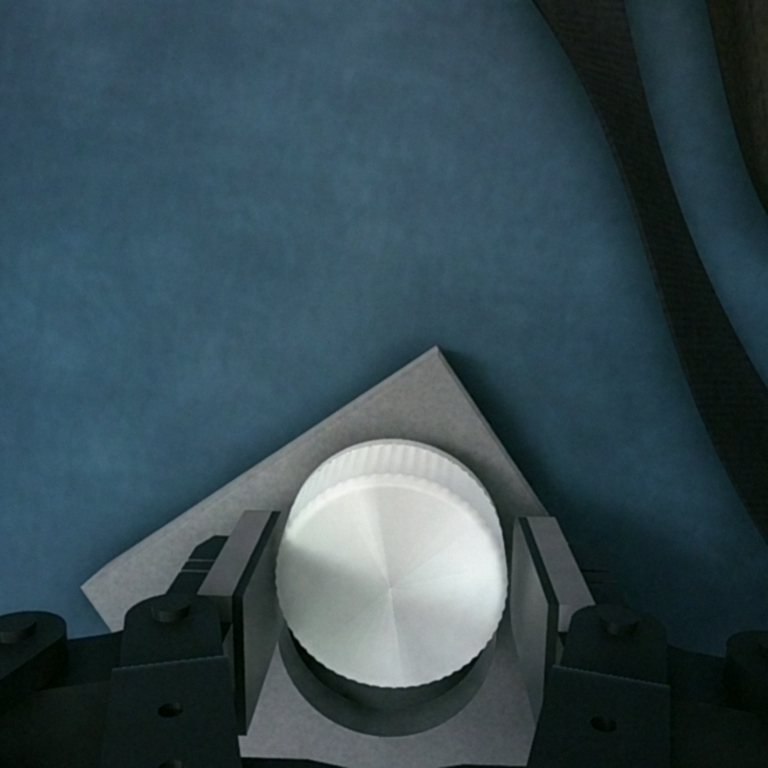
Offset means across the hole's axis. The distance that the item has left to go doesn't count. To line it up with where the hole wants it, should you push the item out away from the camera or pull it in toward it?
Push out
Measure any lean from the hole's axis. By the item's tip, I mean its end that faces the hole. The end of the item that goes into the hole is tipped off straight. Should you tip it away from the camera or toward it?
away
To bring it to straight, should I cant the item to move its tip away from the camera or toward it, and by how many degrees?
Tip away from the camera, 9°
